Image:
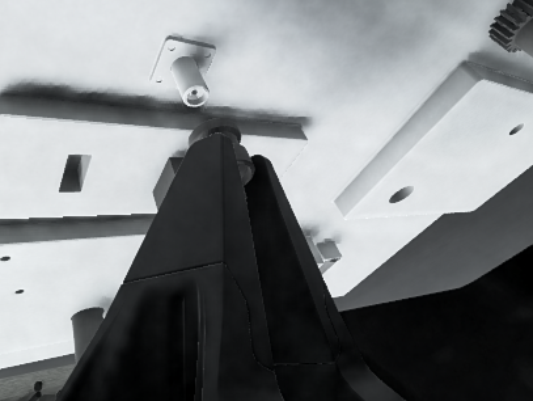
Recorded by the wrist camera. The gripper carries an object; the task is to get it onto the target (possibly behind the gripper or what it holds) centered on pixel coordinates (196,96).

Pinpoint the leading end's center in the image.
[213, 136]

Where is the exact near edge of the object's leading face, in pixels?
[205, 119]

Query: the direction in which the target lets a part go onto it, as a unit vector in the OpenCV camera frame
[-0.34, -0.71, 0.61]

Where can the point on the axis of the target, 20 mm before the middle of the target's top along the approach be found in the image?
[218, 144]

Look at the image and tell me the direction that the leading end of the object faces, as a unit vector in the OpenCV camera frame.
[-0.33, -0.72, 0.61]

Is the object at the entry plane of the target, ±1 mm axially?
no

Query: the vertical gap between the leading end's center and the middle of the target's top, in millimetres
15.1 mm

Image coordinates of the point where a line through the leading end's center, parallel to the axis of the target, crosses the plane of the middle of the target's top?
[197, 101]

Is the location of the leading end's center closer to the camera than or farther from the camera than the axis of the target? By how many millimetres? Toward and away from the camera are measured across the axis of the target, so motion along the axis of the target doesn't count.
farther, 1.7 mm

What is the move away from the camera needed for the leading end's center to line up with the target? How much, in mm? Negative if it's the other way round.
-1.7
